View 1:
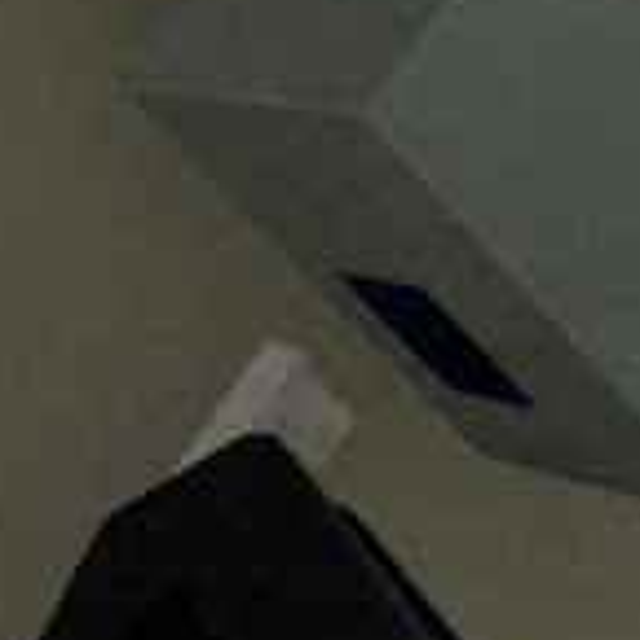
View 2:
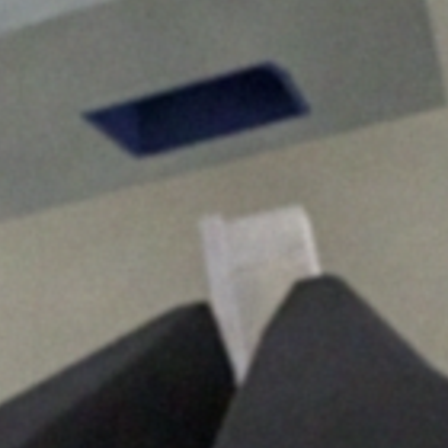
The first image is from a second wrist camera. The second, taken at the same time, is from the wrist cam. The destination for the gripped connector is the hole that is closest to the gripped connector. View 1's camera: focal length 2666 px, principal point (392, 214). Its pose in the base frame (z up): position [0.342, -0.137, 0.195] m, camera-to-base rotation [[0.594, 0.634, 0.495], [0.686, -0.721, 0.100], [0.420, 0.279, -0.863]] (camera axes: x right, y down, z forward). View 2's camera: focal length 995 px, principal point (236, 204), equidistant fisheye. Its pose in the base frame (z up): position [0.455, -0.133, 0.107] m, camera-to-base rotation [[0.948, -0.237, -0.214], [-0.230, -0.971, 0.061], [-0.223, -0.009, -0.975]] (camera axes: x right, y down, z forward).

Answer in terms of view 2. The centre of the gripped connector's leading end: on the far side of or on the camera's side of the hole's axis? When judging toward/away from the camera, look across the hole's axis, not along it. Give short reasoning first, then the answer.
View 2: leading end at (253, 214), hole at (201, 113)
View 1: leading end at (316, 375), hole at (437, 341)
Let g be the gap along the axis, d the offset away from view 2's camera, and s the offset to the right in view 2
s ≈ 2.4 mm
In view 2 it looks 8.2 mm out along the axis: 0.92 g + 0.39 d - 0.01 s = 8.2
In view 1 it looks -5.6 mm across the axis (right is positive): -0.73 d + 0.68 s = -5.6
Solving: g = 4.7 mm, d = 9.9 mm
Answer: Far side

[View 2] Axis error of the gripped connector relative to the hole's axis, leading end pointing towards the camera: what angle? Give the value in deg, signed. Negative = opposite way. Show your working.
Leading end at (253, 214)
10 mm back along its center line: (277, 341)
If it were straight, that would be at (276, 341)
The difference has a component of 0.5 px towards the camera
At about 2.16 px/mm, that's 0.5 / 2.16 = 0.2 mm
Its tail end leans asin(0.2 / 10) = 1° that way, so its leading end points away from the camera
Answer: -1
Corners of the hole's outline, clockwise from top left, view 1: (341, 276), (425, 293), (533, 406), (448, 385)
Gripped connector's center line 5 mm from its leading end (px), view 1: (276, 431)
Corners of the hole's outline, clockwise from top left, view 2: (89, 114), (272, 62), (304, 114), (142, 157)
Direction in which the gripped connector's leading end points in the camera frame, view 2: [-0.17, -0.93, 0.32]
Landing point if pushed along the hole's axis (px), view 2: (243, 156)
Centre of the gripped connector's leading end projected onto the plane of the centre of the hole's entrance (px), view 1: (354, 323)

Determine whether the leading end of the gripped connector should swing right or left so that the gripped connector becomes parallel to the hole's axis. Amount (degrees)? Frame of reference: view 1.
1° right
